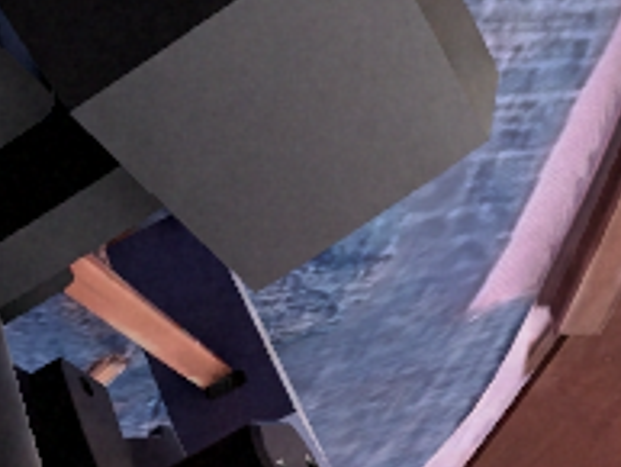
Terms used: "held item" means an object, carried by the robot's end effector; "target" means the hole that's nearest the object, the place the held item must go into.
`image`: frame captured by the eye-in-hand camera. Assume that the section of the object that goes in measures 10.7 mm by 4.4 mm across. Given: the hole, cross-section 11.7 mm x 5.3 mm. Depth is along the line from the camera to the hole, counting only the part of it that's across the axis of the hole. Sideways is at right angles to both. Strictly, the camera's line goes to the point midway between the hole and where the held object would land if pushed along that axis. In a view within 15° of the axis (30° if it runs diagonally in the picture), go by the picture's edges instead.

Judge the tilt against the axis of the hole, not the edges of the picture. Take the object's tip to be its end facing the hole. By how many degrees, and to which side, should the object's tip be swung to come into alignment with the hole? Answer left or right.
9 degrees, left

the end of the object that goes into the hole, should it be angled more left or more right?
left

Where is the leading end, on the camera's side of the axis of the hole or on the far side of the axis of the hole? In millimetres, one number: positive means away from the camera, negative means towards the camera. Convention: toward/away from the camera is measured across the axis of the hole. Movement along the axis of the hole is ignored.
2

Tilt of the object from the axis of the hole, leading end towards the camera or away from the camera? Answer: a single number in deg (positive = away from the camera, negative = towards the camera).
2

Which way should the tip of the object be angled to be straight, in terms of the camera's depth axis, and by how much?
Toward the camera, 2°

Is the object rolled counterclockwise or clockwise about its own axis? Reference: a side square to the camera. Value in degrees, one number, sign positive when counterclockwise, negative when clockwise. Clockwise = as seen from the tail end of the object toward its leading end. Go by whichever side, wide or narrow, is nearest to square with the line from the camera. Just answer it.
-24
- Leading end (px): [217, 379]
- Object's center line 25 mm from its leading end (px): [182, 351]
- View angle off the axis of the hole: 31 deg
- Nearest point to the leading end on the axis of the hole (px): [224, 382]
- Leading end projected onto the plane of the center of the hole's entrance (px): [219, 381]
